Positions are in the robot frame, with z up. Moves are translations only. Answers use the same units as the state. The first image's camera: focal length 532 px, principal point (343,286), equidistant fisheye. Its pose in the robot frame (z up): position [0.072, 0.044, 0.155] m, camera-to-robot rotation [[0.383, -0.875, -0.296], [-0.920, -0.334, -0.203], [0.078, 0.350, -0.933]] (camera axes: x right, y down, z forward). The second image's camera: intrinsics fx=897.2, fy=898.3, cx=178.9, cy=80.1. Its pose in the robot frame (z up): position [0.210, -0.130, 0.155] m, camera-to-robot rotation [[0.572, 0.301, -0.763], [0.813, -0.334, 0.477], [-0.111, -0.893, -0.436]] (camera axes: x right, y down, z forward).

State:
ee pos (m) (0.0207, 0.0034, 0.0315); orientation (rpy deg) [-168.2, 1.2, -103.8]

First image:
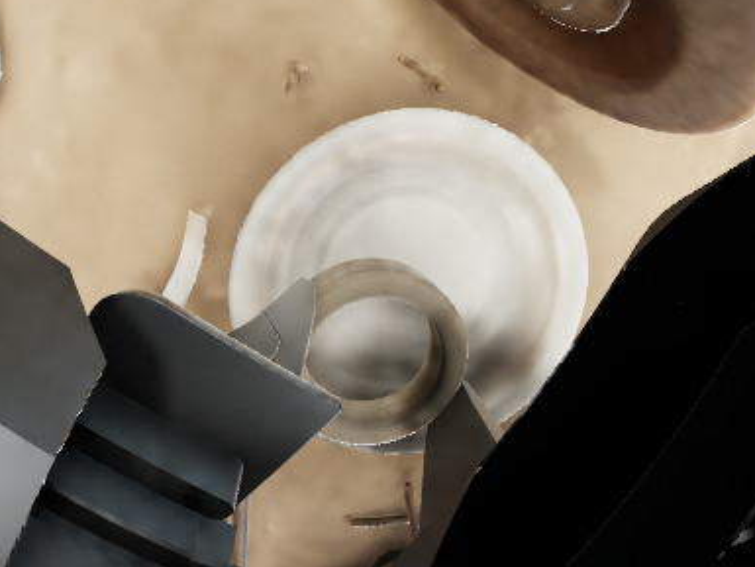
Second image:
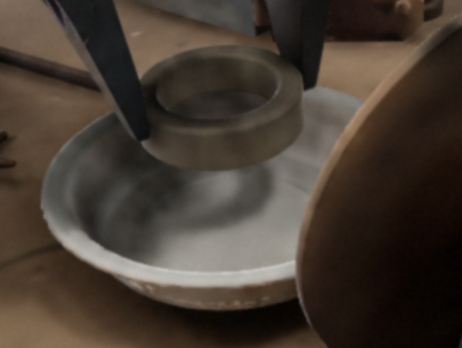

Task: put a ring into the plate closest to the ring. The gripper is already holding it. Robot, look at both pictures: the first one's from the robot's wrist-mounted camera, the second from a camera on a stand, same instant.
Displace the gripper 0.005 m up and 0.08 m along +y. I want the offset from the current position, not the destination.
(0.0000, 0.0800, 0.0050)
